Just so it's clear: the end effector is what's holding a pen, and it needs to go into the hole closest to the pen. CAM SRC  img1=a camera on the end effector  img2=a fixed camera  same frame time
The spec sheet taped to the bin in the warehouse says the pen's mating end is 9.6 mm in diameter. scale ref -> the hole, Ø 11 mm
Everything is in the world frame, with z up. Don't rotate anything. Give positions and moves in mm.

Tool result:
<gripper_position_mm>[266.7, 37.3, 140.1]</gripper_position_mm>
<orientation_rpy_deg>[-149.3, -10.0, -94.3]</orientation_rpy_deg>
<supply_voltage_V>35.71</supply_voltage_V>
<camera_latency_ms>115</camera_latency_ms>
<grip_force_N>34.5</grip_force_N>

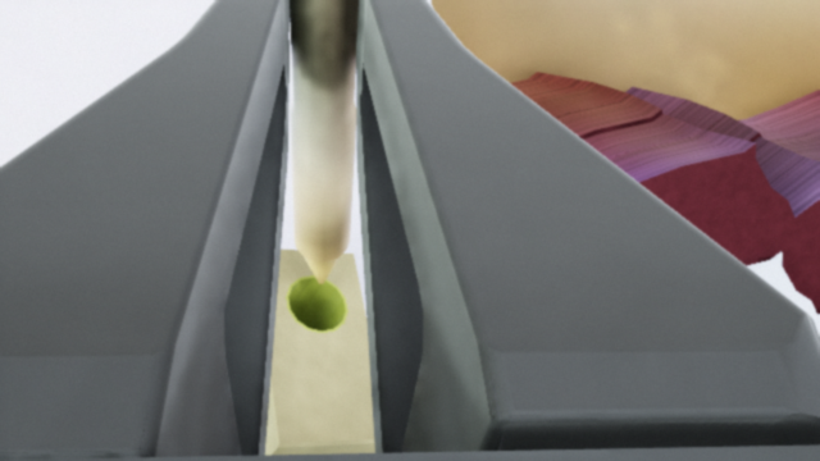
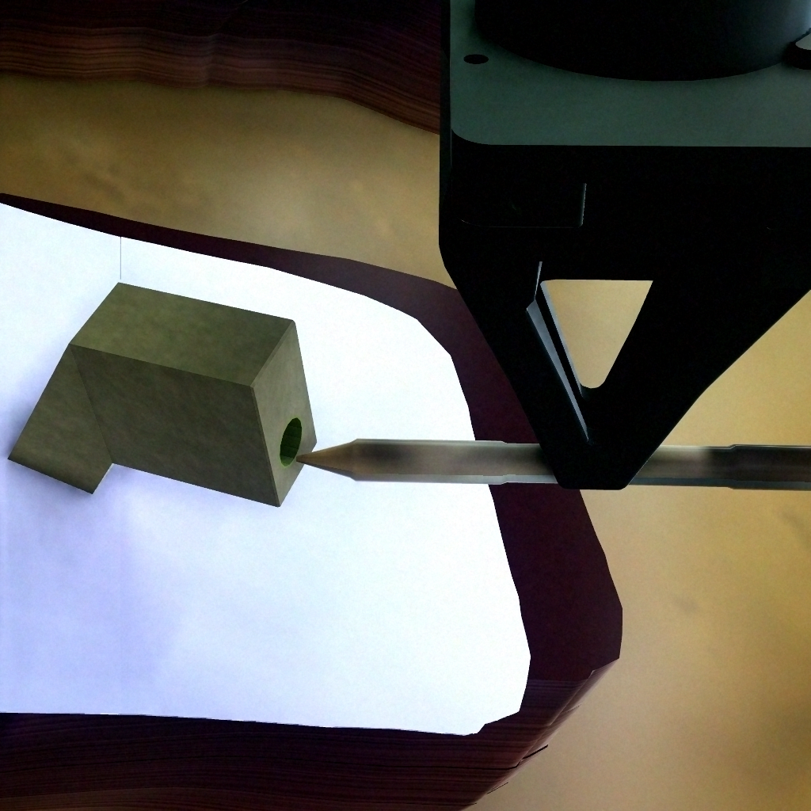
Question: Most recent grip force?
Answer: 34.5 N
